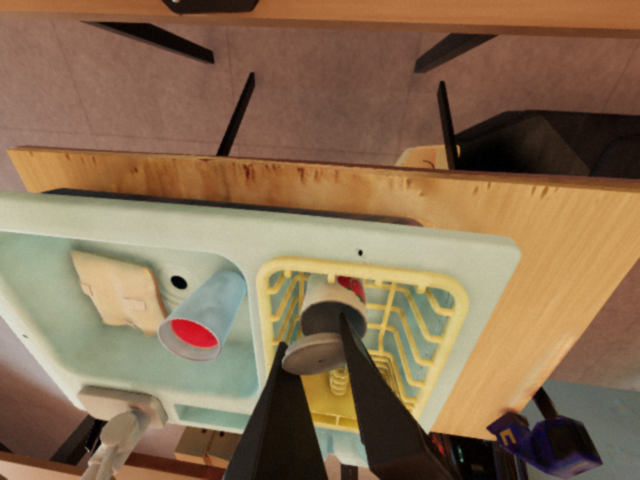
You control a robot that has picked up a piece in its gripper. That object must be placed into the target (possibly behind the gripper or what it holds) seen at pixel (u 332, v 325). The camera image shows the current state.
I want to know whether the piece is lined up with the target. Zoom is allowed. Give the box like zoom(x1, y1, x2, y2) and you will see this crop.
zoom(240, 290, 390, 440)
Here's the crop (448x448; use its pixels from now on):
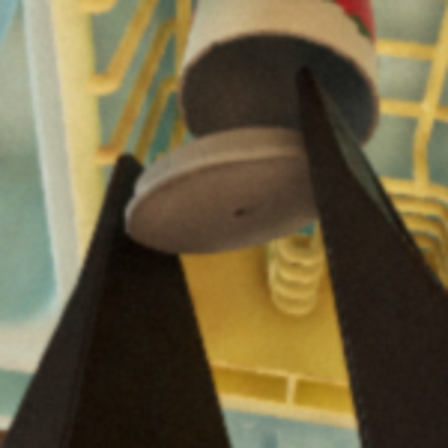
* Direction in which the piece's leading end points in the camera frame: [-0.17, -0.66, 0.73]
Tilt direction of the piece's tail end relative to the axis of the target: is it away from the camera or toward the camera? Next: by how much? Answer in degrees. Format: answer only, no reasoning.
13 degrees away
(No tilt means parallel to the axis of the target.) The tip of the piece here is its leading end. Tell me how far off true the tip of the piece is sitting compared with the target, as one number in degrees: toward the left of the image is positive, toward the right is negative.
17°
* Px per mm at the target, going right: 4.6
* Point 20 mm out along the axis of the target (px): (270, 186)
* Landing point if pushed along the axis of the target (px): (238, 134)
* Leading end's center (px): (233, 175)
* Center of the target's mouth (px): (276, 106)
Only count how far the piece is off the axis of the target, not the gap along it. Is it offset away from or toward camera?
Away
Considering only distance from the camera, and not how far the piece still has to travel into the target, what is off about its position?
It is too far from the camera
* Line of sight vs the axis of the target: 48 degrees
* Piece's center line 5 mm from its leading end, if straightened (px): (230, 196)
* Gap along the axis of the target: 0.0105 m
